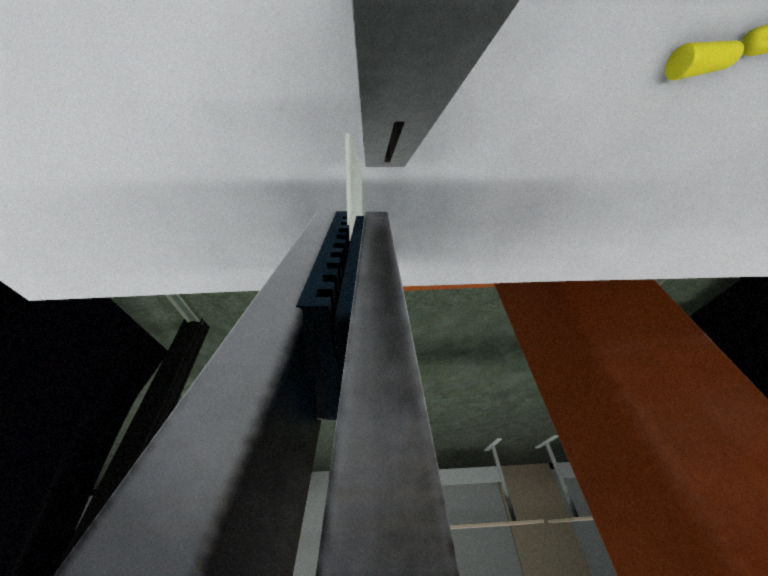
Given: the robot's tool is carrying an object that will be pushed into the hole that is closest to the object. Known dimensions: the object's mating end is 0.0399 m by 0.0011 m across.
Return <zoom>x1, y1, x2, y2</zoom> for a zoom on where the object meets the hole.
<zoom>290, 90, 450, 250</zoom>
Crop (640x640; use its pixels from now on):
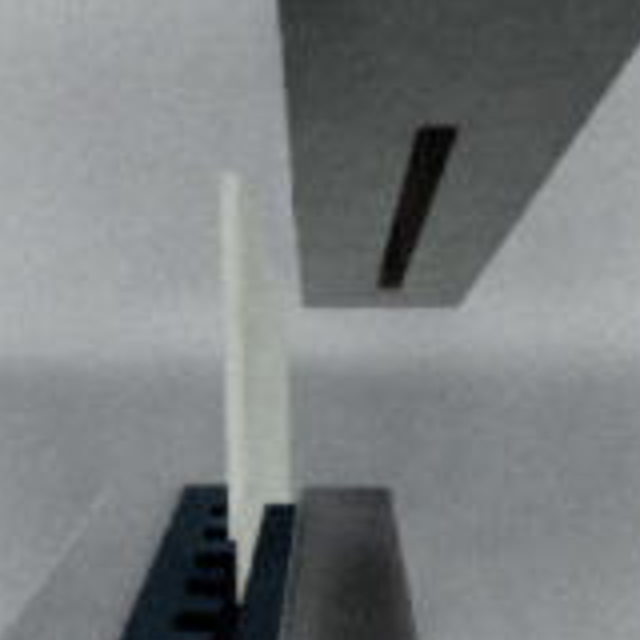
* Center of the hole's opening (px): (406, 229)
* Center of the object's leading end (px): (262, 253)
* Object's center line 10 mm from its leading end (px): (264, 409)
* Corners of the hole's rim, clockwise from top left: (417, 125), (460, 125), (399, 289), (375, 289)
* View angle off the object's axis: 80°
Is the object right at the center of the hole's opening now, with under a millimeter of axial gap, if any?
Yes
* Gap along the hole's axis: 1 mm
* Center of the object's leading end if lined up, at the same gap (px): (406, 244)
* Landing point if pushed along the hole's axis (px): (261, 238)
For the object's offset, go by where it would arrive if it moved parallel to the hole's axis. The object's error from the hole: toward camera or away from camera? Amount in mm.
Away from camera, 2 mm.
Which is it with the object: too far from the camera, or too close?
Too far from the camera, 2 mm.
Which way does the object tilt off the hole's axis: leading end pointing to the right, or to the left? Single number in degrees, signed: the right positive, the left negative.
1
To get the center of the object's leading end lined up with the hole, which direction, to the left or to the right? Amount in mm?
10 mm right
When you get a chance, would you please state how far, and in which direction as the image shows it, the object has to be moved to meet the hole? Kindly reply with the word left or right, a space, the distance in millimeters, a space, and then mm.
right 10 mm
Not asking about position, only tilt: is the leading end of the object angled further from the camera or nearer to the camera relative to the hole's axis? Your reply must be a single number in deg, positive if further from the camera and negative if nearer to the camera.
-1
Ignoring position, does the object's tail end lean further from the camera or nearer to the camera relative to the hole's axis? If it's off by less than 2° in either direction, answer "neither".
neither
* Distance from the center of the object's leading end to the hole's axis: 10 mm
